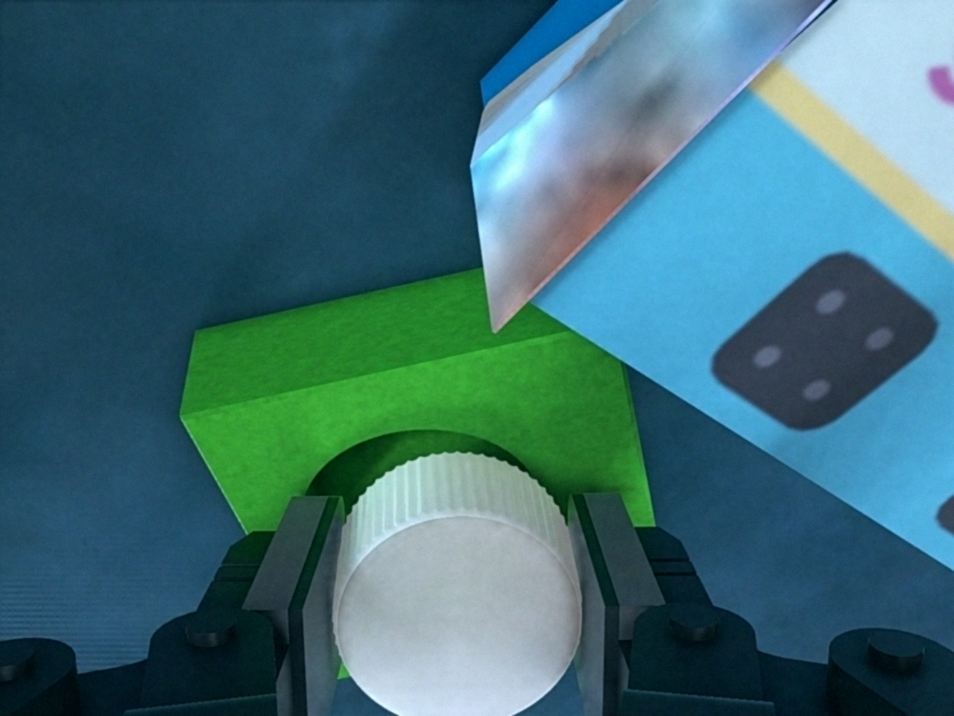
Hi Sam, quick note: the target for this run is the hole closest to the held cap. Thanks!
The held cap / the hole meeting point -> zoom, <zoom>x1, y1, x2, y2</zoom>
<zoom>270, 236, 750, 716</zoom>
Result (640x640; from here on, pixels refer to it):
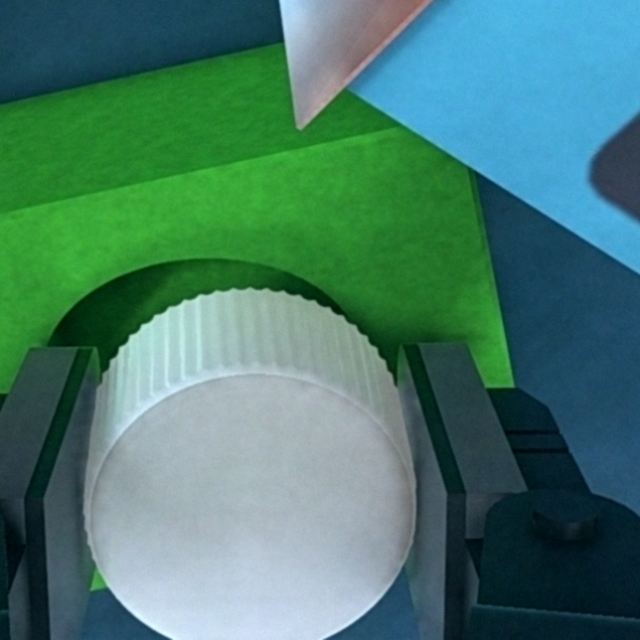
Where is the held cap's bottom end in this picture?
(246, 429)
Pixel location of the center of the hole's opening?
(203, 371)
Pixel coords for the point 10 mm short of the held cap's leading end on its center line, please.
(249, 479)
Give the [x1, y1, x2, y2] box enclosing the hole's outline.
[43, 258, 360, 469]
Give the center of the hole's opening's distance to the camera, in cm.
16.1 cm
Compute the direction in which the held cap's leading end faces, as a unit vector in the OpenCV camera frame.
[-0.05, -0.32, 0.95]
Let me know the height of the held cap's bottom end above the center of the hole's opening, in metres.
0.006
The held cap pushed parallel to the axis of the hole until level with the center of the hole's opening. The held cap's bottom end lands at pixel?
(243, 382)
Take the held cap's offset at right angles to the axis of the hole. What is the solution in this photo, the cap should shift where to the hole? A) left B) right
A
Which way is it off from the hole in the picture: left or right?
Right
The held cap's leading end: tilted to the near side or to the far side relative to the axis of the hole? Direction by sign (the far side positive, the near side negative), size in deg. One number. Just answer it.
22
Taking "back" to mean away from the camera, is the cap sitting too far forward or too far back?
too far back
